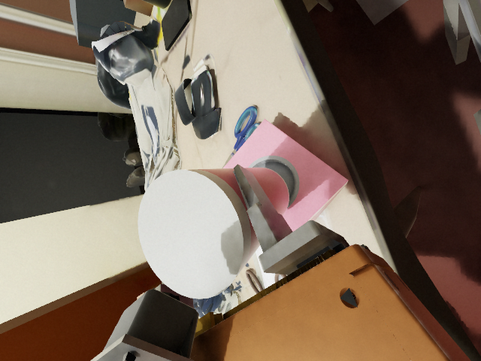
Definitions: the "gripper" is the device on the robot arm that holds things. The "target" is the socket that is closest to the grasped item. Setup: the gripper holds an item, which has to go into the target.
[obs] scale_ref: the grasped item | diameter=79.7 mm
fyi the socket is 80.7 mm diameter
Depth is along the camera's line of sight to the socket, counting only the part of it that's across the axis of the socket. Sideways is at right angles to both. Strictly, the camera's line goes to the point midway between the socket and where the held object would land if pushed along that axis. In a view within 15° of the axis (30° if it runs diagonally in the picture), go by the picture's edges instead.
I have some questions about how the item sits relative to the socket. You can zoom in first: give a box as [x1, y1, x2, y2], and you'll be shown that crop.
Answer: [160, 110, 350, 300]
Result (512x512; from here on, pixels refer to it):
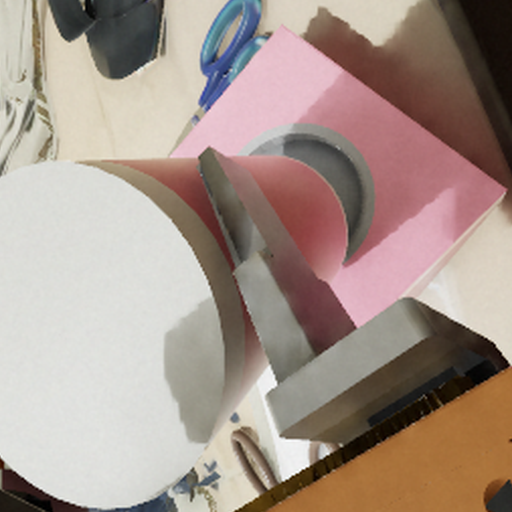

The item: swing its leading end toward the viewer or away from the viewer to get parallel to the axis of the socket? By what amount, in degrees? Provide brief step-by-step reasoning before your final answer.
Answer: Leading end at [269, 231]
50 mm back along its center line: [235, 248]
If it were straight, that would be at [232, 219]
The difference has a component of 13.2 px toward the viewer
At about 2.13 px/mm, that's 13.2 / 2.13 = 6.2 mm
Its back end leans asin(6.2 / 50) = 7° that way, so its leading end points away from the viewer
Final answer: Toward, 7 degrees

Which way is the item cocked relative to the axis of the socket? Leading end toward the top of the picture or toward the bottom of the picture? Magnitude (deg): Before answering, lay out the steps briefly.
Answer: Leading end at [269, 231]
50 mm back along its center line: [235, 248]
If it were straight, that would be at [232, 219]
The difference has a component of 25.2 px toward the bottom of the picture
At about 2.31 px/mm, that's 25.2 / 2.31 = 10.9 mm
Its back end leans asin(10.9 / 50) = 13° that way, so its leading end points toward the top of the picture
Final answer: Up, 13 degrees

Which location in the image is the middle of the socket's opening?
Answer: [292, 199]

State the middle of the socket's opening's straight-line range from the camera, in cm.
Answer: 29.4 cm

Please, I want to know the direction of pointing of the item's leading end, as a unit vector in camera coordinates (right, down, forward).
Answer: [0.39, -0.07, 0.92]

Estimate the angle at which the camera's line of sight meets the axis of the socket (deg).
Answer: 19 degrees

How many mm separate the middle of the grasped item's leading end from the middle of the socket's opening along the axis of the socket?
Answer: Hard to tell at this size: roughly 26 to 56 mm. A closer look would settle it.

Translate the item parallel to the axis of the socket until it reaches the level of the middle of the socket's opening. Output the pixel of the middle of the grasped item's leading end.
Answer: [287, 236]

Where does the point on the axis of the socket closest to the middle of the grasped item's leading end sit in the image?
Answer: [275, 190]
